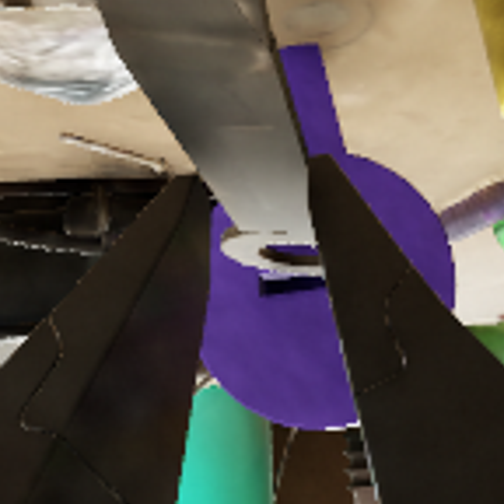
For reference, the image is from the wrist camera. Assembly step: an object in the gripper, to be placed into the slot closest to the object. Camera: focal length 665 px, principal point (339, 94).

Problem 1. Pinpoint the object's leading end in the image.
(311, 269)
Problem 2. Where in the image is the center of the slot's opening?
(319, 277)
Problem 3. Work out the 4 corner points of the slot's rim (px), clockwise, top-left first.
(257, 274), (378, 257), (381, 280), (258, 297)
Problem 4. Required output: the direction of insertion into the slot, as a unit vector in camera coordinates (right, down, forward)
[0.09, 0.45, 0.89]
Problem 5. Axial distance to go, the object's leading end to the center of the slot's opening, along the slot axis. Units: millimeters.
Unclear when looking along the axis: about 17 to 40 mm. A look from the side would help.
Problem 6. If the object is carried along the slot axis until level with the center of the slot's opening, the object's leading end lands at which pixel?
(324, 290)
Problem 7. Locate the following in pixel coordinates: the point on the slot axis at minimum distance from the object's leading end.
(305, 253)
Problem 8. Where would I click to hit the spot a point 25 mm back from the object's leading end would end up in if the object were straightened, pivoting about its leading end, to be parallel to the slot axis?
(297, 246)
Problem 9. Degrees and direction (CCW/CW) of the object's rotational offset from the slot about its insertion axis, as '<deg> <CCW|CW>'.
10 CW
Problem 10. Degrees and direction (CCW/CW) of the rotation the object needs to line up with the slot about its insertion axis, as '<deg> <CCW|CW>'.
10 CCW
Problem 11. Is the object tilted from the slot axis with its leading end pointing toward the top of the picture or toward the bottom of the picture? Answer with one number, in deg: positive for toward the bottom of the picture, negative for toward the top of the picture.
1
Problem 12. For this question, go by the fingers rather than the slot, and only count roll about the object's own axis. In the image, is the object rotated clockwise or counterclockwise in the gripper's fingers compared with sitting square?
clockwise
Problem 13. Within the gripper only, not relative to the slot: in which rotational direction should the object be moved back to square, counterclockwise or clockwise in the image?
Counterclockwise
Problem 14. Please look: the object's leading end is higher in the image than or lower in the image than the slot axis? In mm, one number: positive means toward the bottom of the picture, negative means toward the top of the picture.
4.2
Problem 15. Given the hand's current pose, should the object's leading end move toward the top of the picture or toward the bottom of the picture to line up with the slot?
up
